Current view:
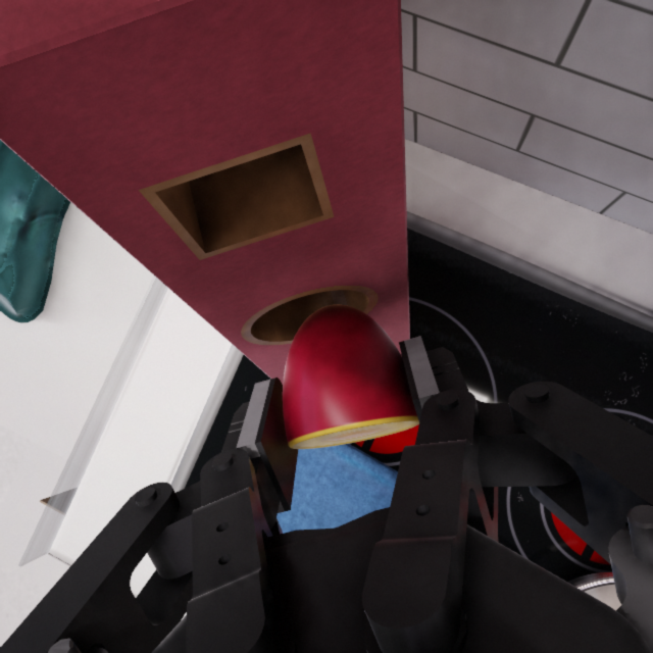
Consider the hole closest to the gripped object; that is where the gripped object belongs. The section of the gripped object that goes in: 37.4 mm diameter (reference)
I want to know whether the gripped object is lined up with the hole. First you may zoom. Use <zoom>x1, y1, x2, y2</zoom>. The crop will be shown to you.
<zoom>180, 230, 440, 490</zoom>
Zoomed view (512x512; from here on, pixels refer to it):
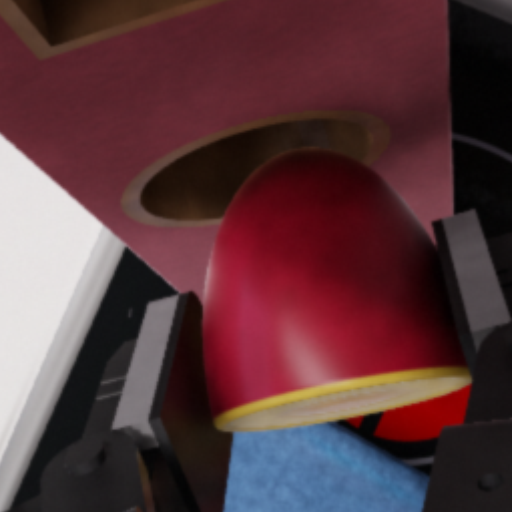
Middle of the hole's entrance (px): [257, 173]
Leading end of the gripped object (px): [297, 152]
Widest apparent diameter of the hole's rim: 241 px
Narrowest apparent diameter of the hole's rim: 80 px
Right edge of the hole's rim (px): [372, 139]
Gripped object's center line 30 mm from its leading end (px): [333, 340]
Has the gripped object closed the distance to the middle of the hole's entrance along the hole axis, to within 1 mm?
Yes
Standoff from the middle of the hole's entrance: 0.001 m
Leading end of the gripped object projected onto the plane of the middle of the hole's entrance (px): [296, 148]
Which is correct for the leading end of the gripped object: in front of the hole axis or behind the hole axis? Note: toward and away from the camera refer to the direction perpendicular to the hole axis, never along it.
In front
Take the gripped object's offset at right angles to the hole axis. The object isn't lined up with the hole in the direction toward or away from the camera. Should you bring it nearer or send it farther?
Farther
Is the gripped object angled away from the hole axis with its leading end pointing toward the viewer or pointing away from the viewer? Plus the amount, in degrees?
Toward, 1°
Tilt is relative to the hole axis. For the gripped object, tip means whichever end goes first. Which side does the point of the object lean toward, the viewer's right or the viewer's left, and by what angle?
The viewer's right, 5°
